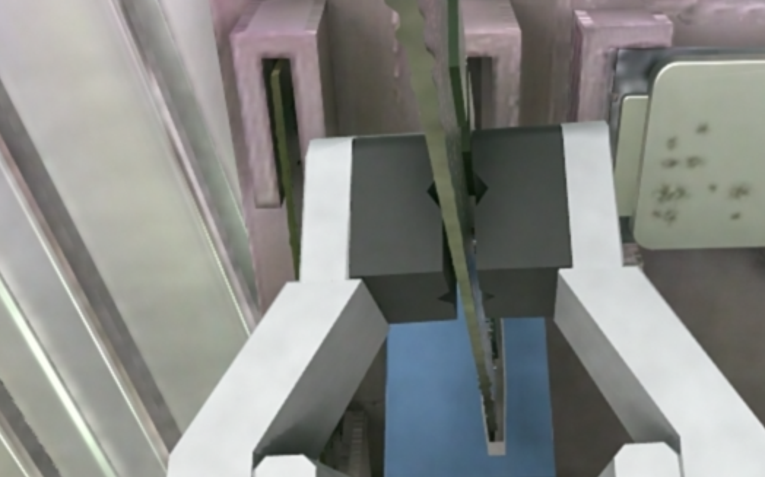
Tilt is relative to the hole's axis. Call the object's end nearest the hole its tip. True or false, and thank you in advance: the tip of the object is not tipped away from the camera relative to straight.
False
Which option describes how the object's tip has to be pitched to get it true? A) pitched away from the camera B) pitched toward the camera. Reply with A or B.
B
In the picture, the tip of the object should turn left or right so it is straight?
left
